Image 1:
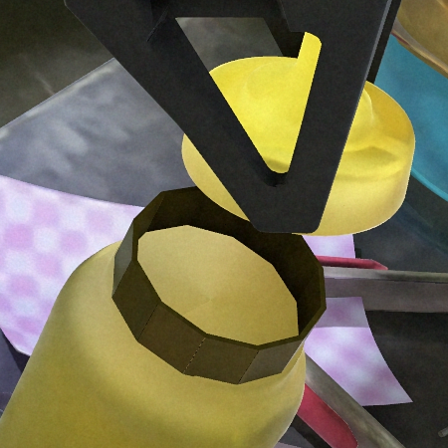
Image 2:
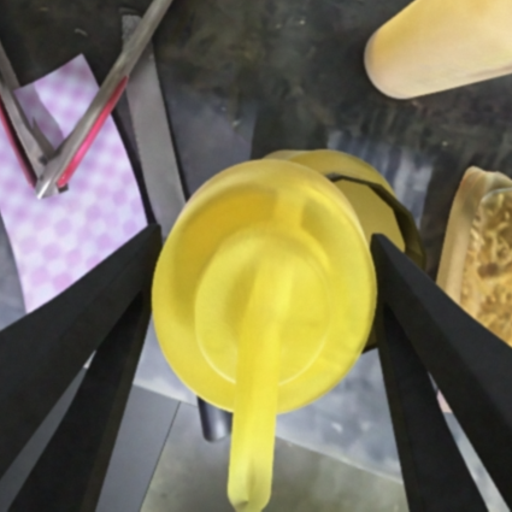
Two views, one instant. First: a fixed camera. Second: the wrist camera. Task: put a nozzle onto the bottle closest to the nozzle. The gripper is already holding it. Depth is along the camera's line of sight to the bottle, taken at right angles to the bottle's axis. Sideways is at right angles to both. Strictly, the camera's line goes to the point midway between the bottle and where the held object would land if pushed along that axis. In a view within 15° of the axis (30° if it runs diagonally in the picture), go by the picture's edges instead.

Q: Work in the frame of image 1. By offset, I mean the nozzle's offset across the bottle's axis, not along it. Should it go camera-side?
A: Yes.

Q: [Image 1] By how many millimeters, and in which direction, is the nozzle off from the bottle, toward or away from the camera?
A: 26.9 mm away from the camera

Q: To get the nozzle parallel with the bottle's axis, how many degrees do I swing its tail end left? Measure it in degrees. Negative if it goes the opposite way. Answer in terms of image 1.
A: -16

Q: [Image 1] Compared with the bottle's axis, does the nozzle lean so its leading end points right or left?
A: right

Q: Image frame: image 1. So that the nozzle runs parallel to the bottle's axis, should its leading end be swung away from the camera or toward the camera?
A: away
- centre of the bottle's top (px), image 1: (230, 264)
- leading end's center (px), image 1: (293, 169)
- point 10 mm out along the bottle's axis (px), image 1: (246, 237)
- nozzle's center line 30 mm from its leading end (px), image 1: (315, 64)
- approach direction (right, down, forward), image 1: [-0.42, 0.66, 0.62]
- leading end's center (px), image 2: (266, 259)
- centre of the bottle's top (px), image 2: (349, 260)
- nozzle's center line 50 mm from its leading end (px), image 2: (252, 467)
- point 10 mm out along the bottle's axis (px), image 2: (358, 271)
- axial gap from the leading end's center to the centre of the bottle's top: 12.9 mm
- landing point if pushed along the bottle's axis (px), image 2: (263, 247)
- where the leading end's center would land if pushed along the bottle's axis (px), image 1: (273, 204)

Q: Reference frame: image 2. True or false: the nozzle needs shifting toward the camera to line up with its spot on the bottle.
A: False
